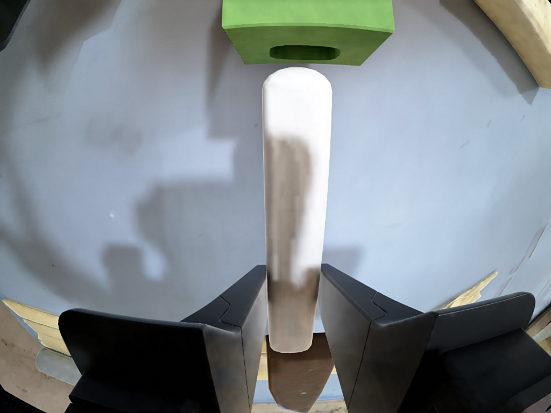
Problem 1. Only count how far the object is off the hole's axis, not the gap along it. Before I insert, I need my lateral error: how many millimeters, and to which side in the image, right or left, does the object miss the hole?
2.3 mm, left

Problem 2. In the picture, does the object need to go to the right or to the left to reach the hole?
It needs to go to the right.

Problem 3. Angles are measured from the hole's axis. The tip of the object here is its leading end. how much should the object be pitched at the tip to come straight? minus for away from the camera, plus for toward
-11.5°

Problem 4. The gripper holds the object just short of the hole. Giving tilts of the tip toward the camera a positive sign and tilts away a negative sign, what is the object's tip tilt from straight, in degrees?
+11.5°
